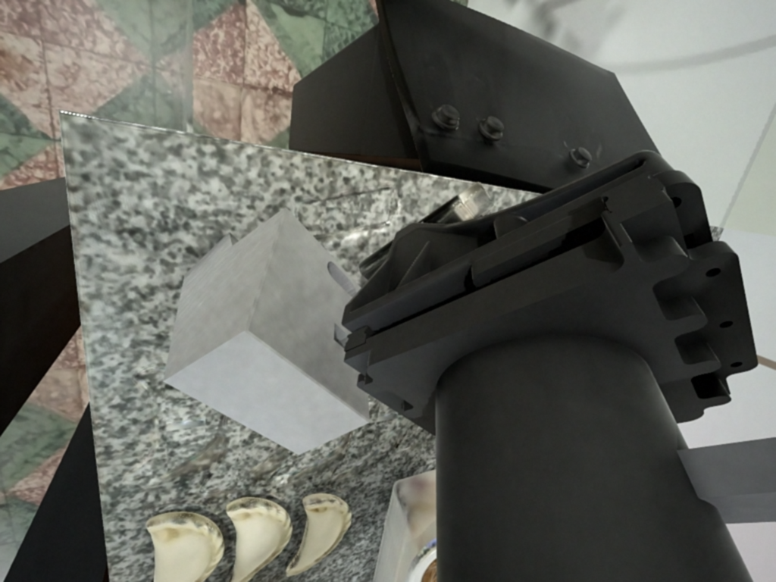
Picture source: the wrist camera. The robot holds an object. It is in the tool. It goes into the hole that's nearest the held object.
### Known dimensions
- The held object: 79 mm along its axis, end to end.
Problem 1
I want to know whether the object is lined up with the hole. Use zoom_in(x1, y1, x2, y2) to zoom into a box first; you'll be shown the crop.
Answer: zoom_in(260, 150, 520, 410)
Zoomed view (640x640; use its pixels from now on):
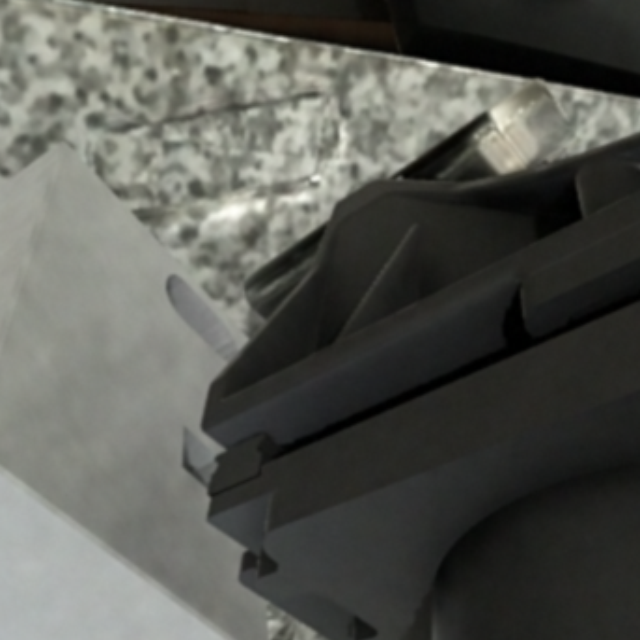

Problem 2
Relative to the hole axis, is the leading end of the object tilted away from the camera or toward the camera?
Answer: away

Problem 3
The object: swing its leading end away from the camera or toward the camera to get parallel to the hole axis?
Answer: toward

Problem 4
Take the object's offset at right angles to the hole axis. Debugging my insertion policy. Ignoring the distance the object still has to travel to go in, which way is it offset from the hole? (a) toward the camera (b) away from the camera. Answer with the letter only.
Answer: b

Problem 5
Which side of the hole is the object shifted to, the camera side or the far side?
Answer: The far side, 6.5 mm.

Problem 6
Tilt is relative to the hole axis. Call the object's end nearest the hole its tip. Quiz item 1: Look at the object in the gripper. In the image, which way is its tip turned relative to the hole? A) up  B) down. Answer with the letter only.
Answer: B

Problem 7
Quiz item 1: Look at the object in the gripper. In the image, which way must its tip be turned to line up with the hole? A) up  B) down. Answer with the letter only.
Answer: A

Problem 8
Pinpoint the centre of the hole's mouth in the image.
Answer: (204, 320)

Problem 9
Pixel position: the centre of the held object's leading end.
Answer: (273, 316)

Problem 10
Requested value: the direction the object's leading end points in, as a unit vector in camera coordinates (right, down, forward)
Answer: [-0.78, 0.49, 0.38]

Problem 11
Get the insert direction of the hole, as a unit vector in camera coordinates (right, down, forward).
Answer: [-0.83, 0.48, 0.28]

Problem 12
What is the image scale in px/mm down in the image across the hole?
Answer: 4.3

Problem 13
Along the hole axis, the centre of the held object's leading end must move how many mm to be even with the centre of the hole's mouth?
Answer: 13.1 mm

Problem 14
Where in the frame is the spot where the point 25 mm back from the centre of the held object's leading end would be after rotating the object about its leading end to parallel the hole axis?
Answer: (362, 263)

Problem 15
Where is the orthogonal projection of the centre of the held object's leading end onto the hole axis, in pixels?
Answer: (249, 292)

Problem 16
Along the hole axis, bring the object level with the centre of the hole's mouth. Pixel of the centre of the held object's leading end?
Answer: (229, 342)
